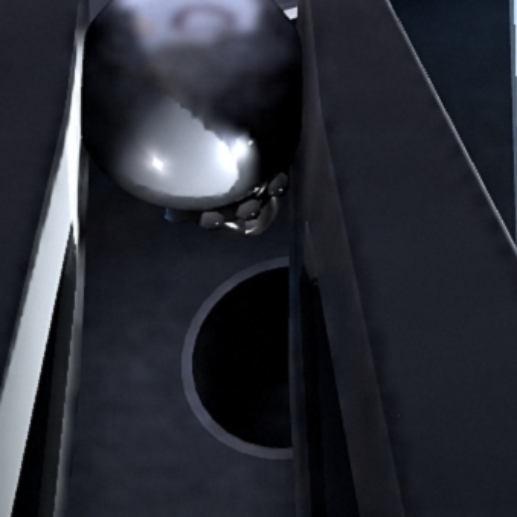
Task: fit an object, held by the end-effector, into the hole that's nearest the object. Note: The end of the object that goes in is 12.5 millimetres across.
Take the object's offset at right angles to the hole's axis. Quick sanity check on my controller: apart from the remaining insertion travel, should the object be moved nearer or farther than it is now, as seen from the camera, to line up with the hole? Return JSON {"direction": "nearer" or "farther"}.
{"direction": "farther"}
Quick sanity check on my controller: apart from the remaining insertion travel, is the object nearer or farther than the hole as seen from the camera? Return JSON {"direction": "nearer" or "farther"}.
{"direction": "nearer"}
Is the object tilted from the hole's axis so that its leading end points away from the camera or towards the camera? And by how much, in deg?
towards, 1 degree
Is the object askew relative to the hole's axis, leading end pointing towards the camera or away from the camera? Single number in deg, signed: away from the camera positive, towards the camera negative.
-1
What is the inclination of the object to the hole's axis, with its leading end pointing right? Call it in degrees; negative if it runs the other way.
1
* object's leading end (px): [249, 231]
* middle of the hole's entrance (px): [289, 354]
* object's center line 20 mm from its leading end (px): [176, 49]
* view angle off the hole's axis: 27 degrees
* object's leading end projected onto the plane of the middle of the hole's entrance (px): [303, 385]
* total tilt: 2 degrees
